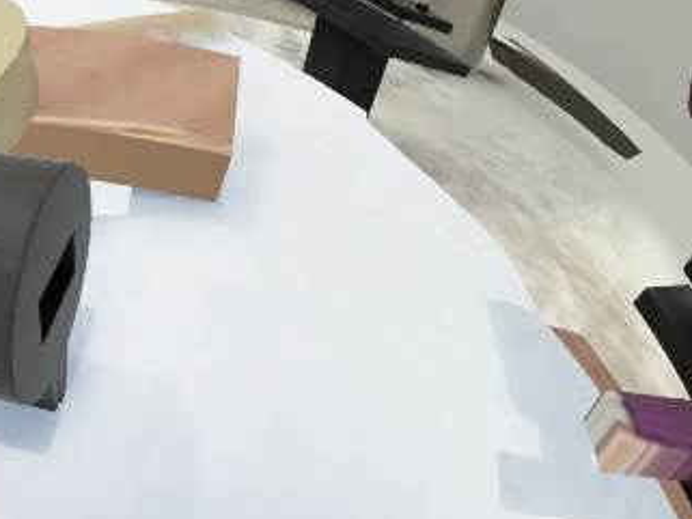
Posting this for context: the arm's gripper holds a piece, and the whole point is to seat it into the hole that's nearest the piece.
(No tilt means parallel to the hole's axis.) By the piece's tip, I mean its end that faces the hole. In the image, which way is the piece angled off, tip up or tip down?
Tip down
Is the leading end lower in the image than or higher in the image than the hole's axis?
Higher
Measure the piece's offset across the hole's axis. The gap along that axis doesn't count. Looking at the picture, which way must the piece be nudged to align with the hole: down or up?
Down
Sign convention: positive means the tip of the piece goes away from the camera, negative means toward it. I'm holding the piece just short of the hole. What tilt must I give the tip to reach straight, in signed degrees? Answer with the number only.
-8
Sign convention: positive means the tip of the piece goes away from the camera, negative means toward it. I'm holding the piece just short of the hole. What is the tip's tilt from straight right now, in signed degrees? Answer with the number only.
8
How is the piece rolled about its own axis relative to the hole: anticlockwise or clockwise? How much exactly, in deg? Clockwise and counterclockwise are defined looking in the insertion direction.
Clockwise, 8 degrees
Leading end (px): (601, 430)
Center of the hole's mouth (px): (58, 286)
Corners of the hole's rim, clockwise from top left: (74, 228), (74, 272), (42, 347), (38, 303)
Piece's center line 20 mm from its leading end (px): (660, 437)
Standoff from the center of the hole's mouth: 107 mm
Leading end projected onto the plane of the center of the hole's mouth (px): (56, 274)
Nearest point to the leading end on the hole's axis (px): (591, 435)
